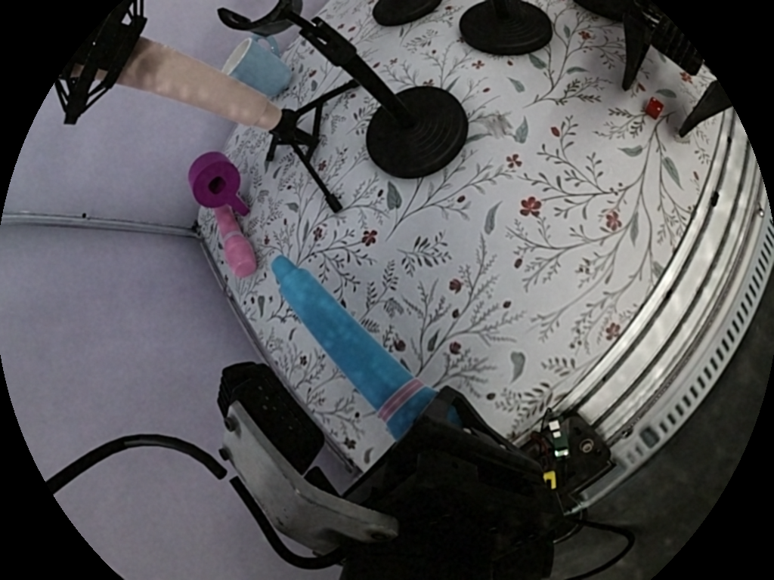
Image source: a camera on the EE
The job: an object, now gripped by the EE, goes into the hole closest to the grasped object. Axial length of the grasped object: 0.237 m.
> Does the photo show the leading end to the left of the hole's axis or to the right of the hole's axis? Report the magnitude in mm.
Right, 8.4 mm
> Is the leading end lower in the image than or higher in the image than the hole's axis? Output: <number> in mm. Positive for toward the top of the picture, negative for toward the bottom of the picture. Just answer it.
4.3
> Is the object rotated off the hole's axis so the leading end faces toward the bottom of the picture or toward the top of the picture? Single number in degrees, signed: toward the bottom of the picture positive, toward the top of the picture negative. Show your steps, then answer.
Leading end at [278, 262]
50 mm back along its center line: [303, 292]
If it were straight, that would be at [305, 296]
The difference has a component of 3.7 px toward the top of the picture
At about 0.62 px/mm, that's 3.7 / 0.62 = 6.0 mm
Its rear end leans asin(6.0 / 50) = 7° that way, so its leading end points toward the bottom of the picture
So: 7
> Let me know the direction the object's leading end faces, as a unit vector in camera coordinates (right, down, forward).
[-0.67, -0.58, 0.46]
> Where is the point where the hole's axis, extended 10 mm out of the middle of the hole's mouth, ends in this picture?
[218, 188]
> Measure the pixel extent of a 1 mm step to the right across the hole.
0.7
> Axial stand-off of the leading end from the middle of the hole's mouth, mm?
Unclear from this far: about 167 to 210 mm. A closer look would help.
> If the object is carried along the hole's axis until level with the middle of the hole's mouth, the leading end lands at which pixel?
[220, 180]
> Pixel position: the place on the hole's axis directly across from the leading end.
[272, 269]
